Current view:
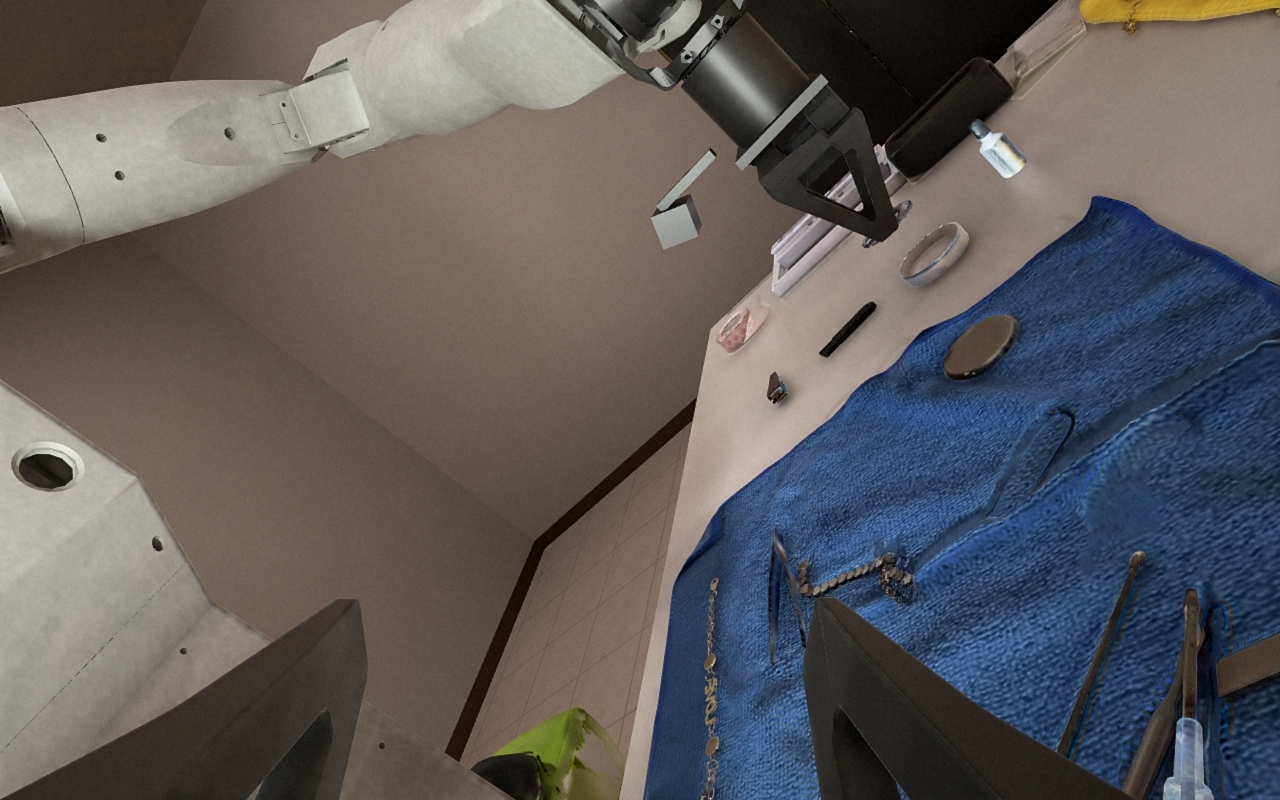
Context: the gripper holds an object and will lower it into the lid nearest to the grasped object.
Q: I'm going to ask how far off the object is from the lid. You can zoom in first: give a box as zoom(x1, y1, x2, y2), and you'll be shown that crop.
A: zoom(850, 170, 990, 310)
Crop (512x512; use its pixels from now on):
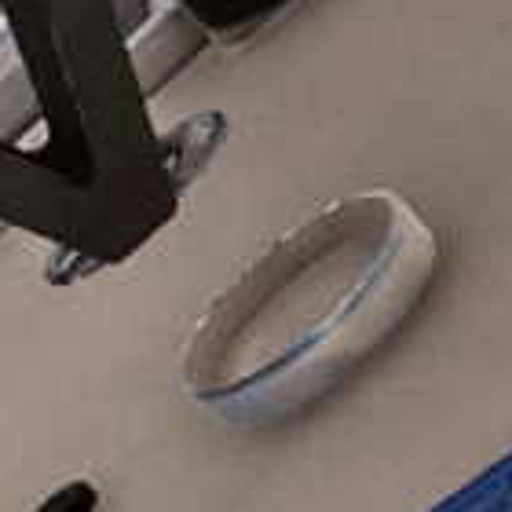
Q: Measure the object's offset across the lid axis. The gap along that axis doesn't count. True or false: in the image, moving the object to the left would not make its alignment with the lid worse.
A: False
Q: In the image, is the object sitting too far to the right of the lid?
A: No
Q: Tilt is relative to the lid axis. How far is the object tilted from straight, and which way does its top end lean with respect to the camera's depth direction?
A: 3 degrees, top end away from the camera
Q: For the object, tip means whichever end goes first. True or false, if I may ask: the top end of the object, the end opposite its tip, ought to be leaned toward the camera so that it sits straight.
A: True
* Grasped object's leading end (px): (140, 205)
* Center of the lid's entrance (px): (286, 293)
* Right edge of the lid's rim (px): (388, 199)
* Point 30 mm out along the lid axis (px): (171, 177)
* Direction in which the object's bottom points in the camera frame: [0.75, 0.64, 0.17]
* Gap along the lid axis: 30.1 mm
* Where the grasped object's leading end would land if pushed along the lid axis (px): (254, 321)
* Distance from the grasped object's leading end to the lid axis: 6.9 mm
